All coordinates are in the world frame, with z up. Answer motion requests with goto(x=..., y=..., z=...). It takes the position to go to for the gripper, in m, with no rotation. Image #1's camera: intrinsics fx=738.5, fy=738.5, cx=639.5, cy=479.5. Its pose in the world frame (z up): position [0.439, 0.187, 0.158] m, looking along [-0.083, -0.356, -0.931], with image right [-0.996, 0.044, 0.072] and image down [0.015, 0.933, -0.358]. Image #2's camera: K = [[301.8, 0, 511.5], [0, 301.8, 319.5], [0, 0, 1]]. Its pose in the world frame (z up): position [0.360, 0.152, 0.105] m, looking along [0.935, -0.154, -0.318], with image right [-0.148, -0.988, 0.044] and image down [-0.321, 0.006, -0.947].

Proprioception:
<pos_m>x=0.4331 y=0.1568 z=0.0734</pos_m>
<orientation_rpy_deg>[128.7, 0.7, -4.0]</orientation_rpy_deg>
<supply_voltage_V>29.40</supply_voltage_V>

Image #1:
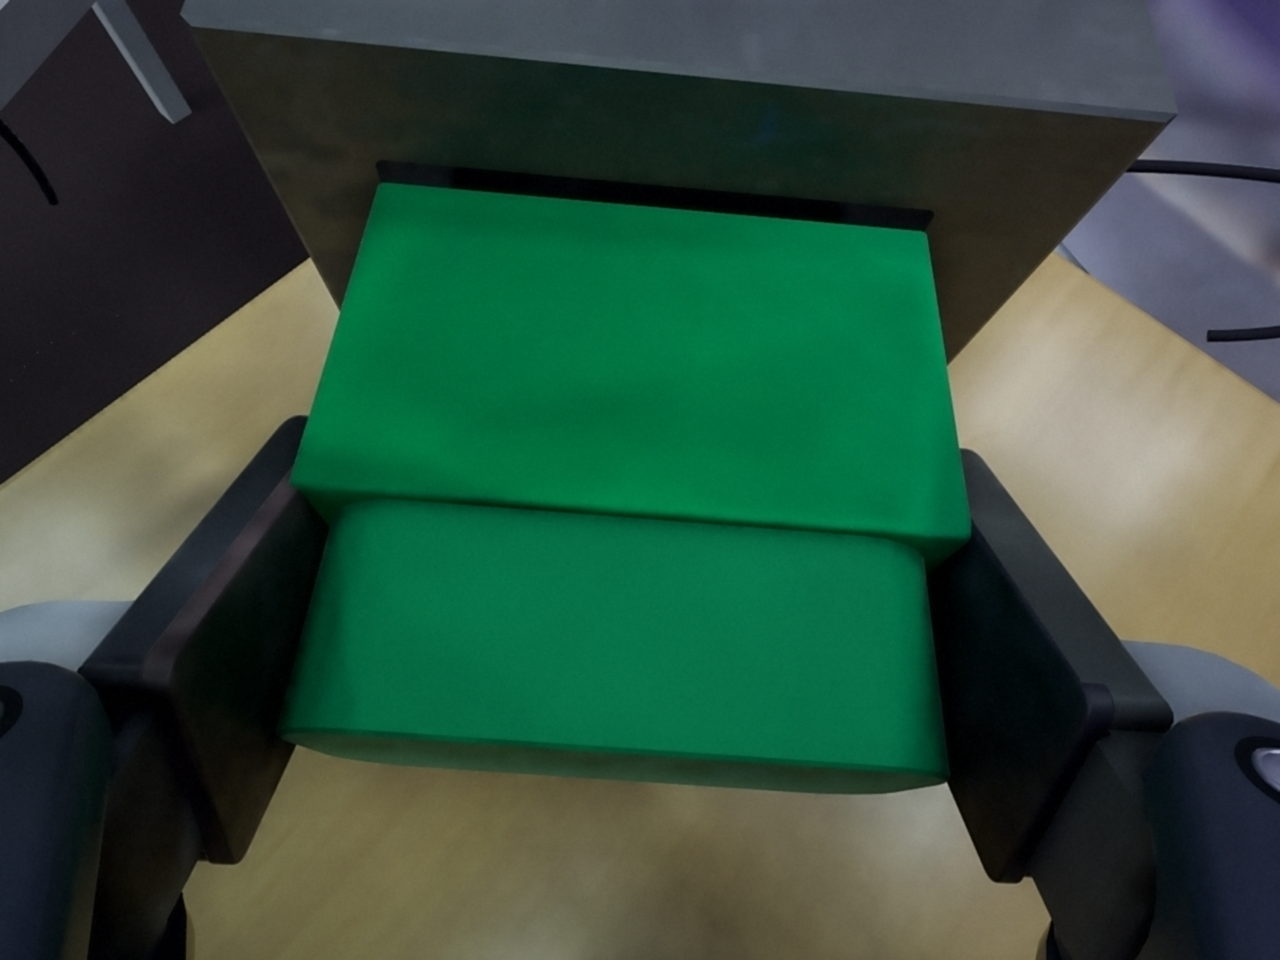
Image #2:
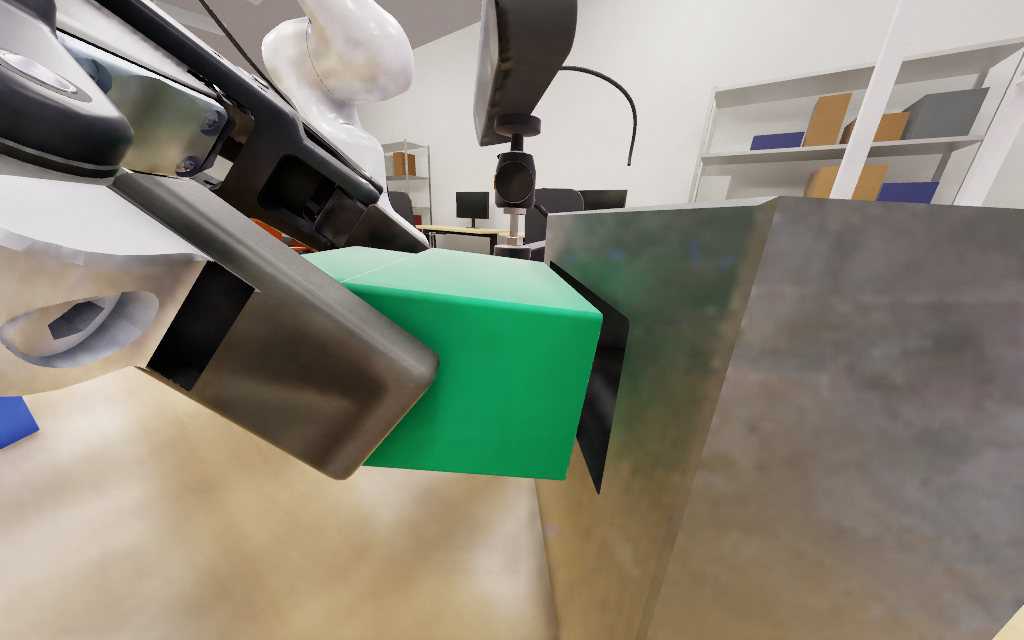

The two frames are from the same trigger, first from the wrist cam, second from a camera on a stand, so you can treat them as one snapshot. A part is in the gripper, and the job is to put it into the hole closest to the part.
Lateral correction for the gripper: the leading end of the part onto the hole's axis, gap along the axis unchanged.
goto(x=0.4329, y=0.1568, z=0.0726)

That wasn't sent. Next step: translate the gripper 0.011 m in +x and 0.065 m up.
goto(x=0.4441, y=0.1568, z=0.1384)
